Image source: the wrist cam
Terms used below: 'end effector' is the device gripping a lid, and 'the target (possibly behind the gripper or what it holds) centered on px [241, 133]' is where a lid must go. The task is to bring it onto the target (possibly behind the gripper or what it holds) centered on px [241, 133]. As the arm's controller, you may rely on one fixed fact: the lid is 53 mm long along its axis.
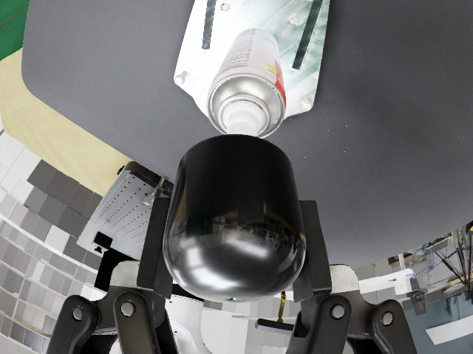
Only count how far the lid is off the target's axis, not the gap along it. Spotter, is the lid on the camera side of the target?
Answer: No
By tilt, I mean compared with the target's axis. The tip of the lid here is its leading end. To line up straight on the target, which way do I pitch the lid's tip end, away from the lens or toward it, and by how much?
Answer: Toward the lens, 2.4°
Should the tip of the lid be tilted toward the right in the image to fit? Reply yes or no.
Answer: yes
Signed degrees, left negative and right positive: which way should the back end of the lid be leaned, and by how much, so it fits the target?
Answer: -6.0°
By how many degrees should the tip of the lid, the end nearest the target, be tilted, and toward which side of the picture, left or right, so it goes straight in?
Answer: 6.0° to the right
